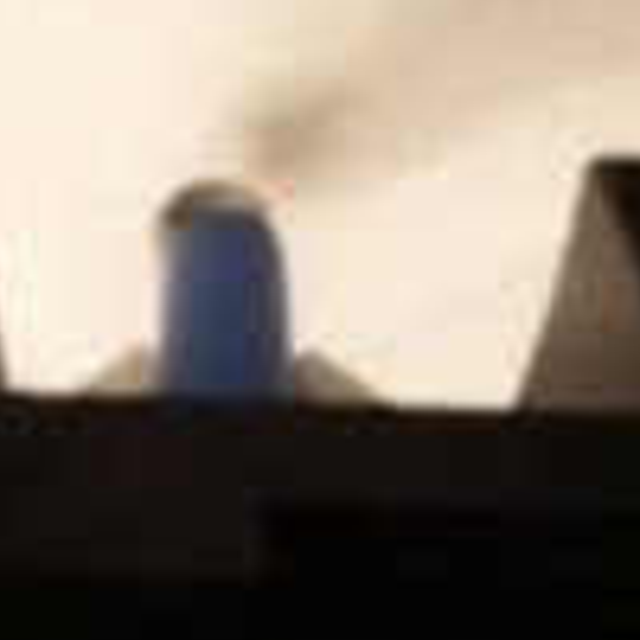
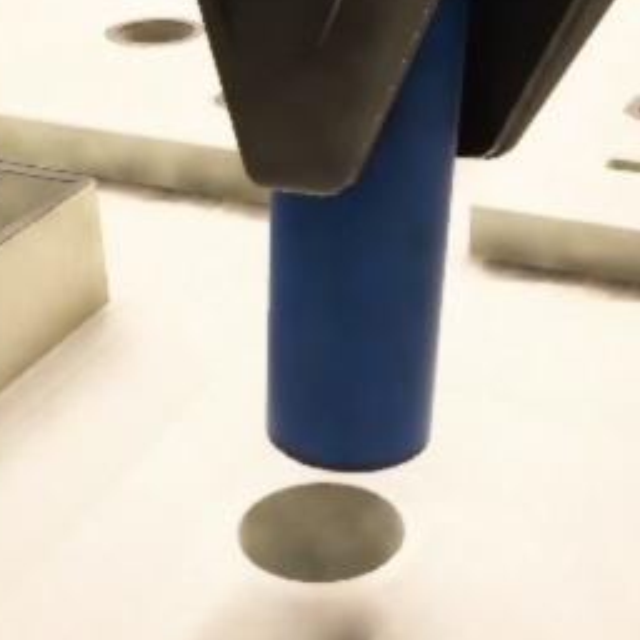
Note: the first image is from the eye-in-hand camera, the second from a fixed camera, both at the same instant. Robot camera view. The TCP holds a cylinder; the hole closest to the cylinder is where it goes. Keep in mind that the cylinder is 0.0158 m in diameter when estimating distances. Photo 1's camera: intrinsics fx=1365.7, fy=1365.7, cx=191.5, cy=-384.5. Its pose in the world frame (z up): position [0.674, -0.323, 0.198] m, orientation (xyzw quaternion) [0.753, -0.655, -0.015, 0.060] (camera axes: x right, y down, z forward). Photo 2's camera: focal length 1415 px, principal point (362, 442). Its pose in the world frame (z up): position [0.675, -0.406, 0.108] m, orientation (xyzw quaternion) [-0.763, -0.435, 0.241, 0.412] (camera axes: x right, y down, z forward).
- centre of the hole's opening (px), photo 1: (215, 238)
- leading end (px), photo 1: (224, 265)
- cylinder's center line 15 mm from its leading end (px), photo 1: (224, 339)
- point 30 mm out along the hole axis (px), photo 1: (234, 383)
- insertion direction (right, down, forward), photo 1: [-0.06, -0.11, 0.99]
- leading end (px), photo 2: (348, 433)
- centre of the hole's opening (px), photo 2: (321, 529)
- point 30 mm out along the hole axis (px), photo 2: (312, 266)
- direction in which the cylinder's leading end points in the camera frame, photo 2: [-0.05, 0.86, 0.50]
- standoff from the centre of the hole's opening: 14.3 mm
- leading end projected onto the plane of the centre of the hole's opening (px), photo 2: (350, 552)
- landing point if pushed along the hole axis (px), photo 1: (216, 204)
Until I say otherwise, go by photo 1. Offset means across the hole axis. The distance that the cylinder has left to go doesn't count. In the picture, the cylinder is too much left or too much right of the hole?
Too much right
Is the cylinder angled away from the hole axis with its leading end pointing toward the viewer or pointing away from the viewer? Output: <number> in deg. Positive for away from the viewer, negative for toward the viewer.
+1
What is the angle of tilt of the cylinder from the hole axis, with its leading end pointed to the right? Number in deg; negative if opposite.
+4
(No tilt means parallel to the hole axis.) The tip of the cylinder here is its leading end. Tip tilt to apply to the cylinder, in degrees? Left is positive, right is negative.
+4°
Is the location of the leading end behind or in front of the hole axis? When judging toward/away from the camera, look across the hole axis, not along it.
in front
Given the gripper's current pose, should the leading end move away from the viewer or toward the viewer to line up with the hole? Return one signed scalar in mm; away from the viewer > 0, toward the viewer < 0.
+4.9
